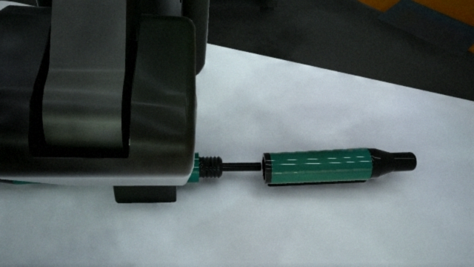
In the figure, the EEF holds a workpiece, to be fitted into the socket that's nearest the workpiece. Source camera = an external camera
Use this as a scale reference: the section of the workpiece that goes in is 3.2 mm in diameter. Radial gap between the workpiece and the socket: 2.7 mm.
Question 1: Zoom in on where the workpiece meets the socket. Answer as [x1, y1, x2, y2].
[190, 100, 300, 210]
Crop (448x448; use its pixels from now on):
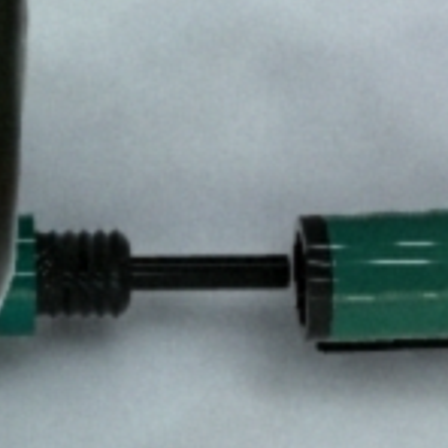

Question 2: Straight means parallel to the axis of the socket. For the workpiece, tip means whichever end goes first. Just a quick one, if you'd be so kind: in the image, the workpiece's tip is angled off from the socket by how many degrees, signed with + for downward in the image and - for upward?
+2°

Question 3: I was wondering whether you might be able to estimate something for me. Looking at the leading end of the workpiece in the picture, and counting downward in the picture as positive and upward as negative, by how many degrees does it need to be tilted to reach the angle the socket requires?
-2°

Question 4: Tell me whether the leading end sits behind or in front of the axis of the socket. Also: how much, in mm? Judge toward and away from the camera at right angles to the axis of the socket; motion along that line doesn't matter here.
Hard to tell from this view: somewhere between 2.0 mm behind and 12.0 mm behind. I'd look again from closer, or from another side.
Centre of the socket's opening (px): [300, 279]
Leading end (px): [287, 271]
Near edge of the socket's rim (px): [306, 279]
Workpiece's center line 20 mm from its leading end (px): [68, 274]
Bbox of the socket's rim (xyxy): [294, 230, 307, 327]
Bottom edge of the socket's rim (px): [303, 328]
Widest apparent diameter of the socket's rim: 97 px
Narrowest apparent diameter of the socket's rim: 11 px
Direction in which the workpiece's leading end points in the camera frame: [0.99, 0.00, 0.11]
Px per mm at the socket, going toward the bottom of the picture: 11.3

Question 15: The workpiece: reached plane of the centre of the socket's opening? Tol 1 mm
Yes
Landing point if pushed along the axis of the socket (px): [294, 271]
